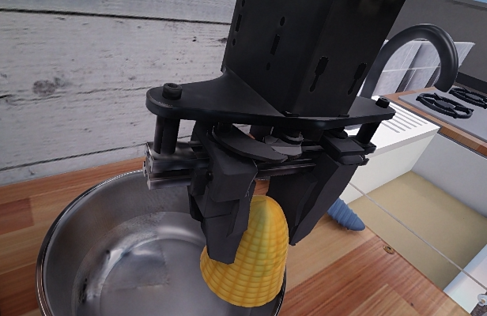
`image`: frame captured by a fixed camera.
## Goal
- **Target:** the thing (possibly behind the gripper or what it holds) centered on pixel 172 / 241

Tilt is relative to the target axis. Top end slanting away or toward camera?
away
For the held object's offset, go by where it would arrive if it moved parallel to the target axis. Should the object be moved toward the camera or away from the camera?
away from the camera
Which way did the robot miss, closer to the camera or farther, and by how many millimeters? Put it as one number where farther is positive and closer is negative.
-7.4 mm
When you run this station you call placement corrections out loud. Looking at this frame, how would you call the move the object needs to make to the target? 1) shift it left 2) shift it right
1
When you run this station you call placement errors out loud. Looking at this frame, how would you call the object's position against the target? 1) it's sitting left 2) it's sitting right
2
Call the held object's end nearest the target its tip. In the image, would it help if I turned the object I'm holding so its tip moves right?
Yes
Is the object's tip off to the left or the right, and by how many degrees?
The left, 2°
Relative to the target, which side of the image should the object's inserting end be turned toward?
Right
